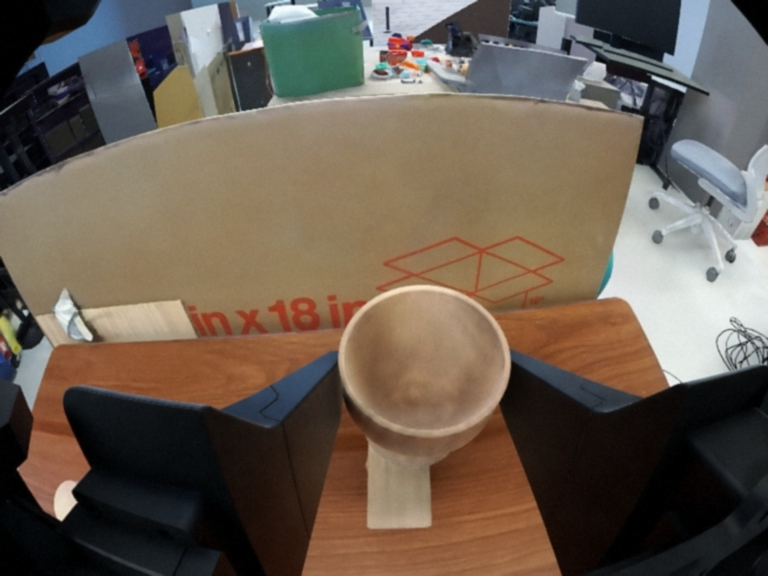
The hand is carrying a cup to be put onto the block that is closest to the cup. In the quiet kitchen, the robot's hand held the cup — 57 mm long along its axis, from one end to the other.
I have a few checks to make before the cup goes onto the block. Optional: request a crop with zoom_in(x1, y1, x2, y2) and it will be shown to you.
zoom_in(260, 256, 580, 576)
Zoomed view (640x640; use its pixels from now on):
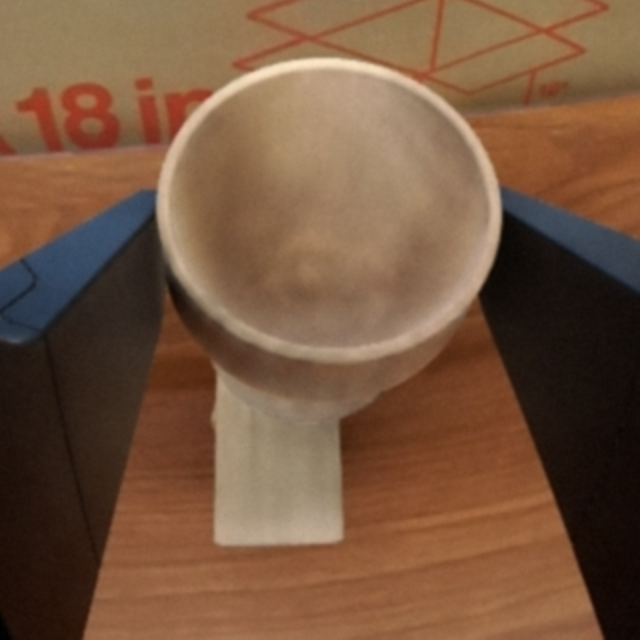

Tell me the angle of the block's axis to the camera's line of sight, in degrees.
15.9°

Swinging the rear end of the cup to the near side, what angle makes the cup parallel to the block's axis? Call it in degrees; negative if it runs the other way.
-1.1

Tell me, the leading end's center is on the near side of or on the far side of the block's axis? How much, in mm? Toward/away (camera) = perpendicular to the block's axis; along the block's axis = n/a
Near side, 1 mm

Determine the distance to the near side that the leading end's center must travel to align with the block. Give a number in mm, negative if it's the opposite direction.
-1

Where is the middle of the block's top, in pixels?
(276, 362)

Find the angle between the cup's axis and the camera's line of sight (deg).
18.0°

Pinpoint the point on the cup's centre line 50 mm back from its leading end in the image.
(326, 217)

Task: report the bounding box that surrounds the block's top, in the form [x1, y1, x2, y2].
[212, 201, 345, 544]

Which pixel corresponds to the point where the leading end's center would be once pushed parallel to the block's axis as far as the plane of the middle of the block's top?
(301, 367)

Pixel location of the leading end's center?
(307, 325)

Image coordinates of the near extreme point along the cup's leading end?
(299, 424)

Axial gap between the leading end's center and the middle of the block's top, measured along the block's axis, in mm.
32 mm

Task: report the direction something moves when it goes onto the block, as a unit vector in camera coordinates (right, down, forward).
[0.03, 0.64, 0.77]

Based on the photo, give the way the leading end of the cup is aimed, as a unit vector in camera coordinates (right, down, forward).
[0.02, 0.63, 0.78]
